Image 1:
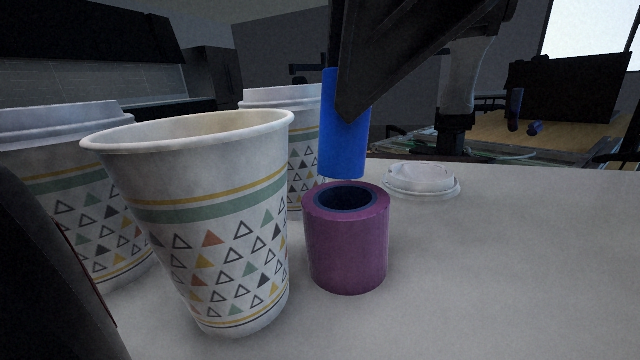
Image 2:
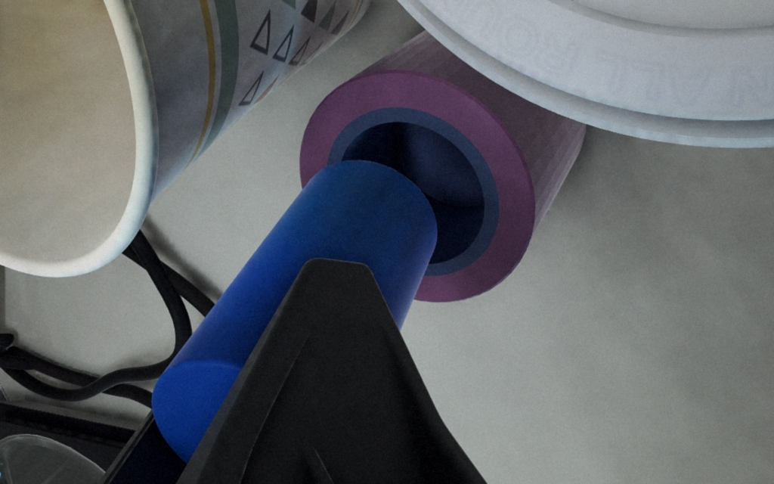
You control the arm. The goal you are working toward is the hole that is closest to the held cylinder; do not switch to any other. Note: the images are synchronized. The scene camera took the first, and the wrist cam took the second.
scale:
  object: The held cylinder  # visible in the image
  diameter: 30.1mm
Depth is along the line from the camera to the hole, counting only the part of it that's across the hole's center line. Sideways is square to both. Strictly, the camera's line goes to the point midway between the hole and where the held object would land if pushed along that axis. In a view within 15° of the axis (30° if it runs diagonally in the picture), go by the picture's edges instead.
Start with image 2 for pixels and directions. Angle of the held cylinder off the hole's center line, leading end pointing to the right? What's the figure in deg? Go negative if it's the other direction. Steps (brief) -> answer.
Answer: Leading end at (368, 222)
10 mm back along its center line: (353, 248)
If it were straight, that would be at (346, 245)
The difference has a component of 7.7 px to the right
At about 5.04 px/mm, that's 7.7 / 5.04 = 1.5 mm
Its tail end leans asin(1.5 / 10) = 9° that way, so its leading end points to the left
Final answer: -9
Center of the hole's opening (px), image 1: (344, 196)
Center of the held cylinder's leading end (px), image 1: (340, 173)
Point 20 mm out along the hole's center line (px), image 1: (343, 168)
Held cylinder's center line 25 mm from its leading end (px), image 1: (343, 133)
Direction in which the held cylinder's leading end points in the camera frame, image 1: [-0.06, 0.96, 0.29]
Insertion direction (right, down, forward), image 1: [0.07, 0.92, 0.38]
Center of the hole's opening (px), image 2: (408, 196)
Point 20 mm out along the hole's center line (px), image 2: (370, 237)
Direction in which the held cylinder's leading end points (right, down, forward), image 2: [0.27, -0.55, 0.79]
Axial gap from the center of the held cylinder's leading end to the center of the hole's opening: 17.2 mm
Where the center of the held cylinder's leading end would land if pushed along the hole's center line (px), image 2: (400, 188)
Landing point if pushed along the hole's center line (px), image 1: (341, 197)
